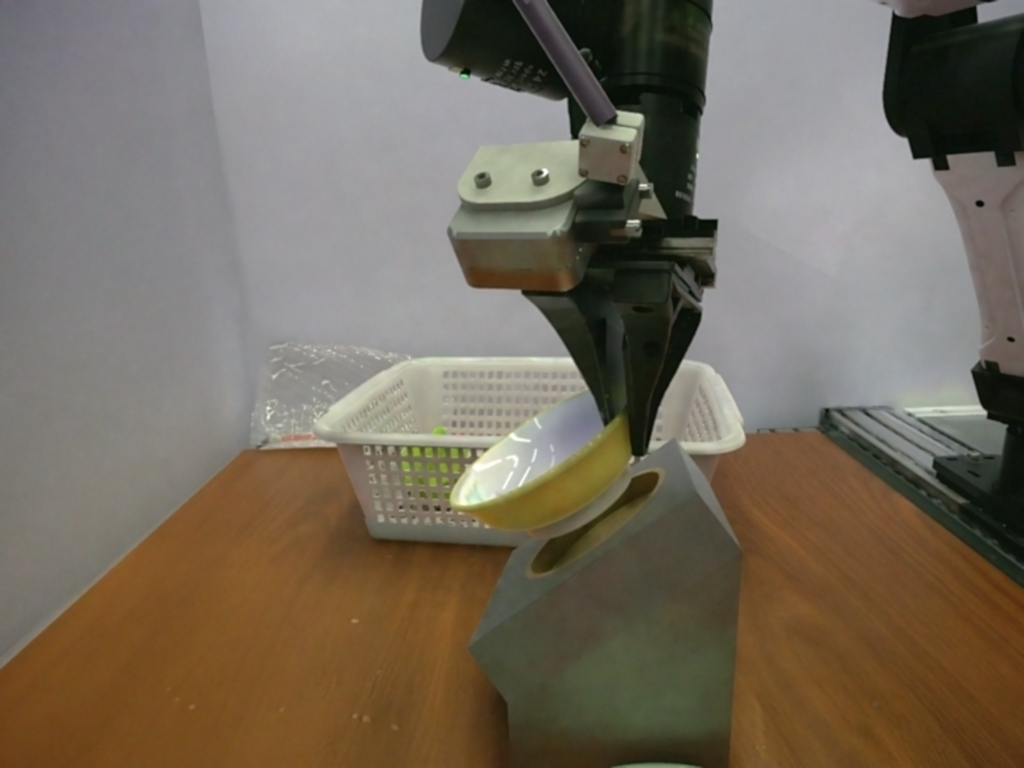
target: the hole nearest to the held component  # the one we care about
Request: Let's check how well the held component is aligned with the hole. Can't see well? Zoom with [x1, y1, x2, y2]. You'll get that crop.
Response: [480, 370, 720, 610]
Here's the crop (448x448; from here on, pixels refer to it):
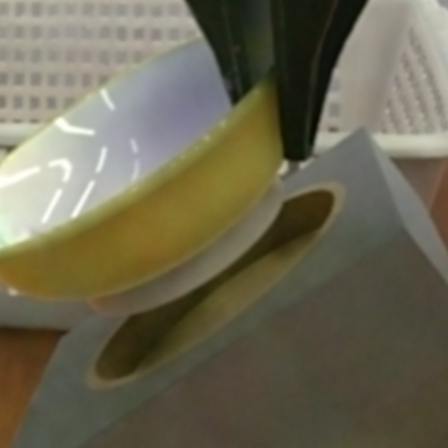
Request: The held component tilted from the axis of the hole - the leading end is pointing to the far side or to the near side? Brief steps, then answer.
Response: If it were straight, the held component would be seen about 79° from end-on
It's seen about 69° from end-on
Its rear end leans 79 - 69 = 10° to the near side, so its leading end points to the far side
So: Far side
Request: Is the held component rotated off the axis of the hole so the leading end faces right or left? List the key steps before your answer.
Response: Leading end at (186, 243)
30 mm back along its center line: (133, 162)
If it were straight, that would be at (125, 163)
The difference has a component of 6.9 px right
At about 3.33 px/mm, that's 6.9 / 3.33 = 2.1 mm
Its rear end leans asin(2.1 / 30) = 4° that way, so its leading end points left
So: Left
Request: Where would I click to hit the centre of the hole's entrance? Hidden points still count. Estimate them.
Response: (212, 281)
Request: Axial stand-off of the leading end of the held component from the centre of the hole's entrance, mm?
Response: 13.1 mm
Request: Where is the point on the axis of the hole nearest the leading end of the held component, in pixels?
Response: (186, 246)
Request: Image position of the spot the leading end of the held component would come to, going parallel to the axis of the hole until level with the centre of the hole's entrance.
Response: (212, 277)
